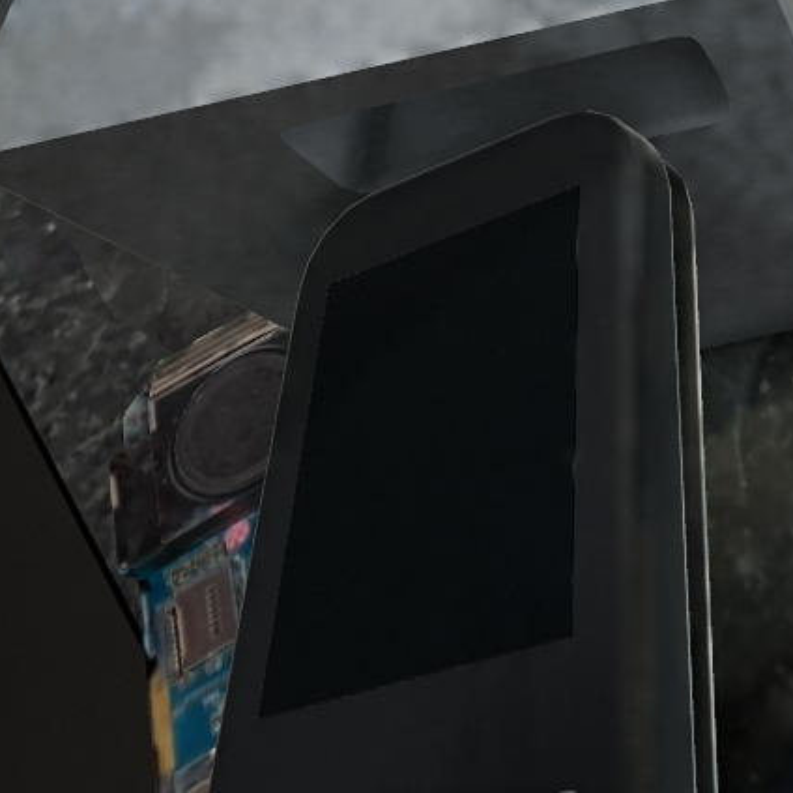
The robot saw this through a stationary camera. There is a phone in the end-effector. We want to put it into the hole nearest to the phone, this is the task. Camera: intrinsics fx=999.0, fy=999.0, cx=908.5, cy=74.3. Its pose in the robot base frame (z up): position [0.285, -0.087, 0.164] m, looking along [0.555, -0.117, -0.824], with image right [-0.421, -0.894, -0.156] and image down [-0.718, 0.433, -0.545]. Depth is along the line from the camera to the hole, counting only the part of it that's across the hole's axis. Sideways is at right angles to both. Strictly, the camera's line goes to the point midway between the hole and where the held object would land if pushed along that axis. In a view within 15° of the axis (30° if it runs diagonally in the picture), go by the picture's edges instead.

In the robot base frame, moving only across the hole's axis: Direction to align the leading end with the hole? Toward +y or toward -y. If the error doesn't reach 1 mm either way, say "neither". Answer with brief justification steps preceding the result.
Move to the right ≈ 0.7 mm, along [-0.25, -0.84, -0.49]
Move further from the camera ≈ -7.0 mm, along [0.14, 0.47, -0.87]
y: 0.7 × -0.84 + -7.0 × 0.47 = -3.9 mm
So: -y

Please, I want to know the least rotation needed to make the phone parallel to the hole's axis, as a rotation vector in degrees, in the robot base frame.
[0, 0, -1]

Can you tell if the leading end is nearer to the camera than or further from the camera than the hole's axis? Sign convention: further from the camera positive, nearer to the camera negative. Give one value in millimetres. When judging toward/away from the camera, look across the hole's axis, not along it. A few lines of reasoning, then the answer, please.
Leading end at (503, 174), hole at (514, 121)
Gap along the axis ≈ 2.7 mm
Pushed straight in, it lands at (505, 154)
Its miss has a component of 33.1 px further from the camera
Scale that way ≈ 4.72 px/mm
Offset = 33.1 / 4.72 = 7.0 mm
So: 7.0

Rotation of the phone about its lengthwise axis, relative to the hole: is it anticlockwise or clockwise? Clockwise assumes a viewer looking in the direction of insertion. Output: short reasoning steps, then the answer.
Across its leading end, its midline runs from (384, 221) to (630, 123)
Matched to the hole, that would run from (359, 207) to (648, 140)
So it's rolled about 13° anticlockwise
So: anticlockwise

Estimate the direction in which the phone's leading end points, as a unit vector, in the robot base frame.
[0.96, -0.27, 0.00]

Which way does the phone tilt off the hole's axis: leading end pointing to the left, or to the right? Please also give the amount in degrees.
left, 1 degree

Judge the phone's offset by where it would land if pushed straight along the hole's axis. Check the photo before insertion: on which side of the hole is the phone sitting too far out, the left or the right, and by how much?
The left, 0.7 mm

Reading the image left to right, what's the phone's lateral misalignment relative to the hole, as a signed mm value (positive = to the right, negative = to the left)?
-0.7 mm

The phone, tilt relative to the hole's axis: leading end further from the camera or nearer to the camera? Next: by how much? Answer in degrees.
0 degrees

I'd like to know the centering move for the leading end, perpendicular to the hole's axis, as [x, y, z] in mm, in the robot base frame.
[-1.1, -3.9, 5.8]

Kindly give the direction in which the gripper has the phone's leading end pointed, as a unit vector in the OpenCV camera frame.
[-0.17, -0.81, 0.56]

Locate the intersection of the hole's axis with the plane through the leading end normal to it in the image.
(512, 141)

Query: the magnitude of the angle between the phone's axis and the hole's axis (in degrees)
1 degree
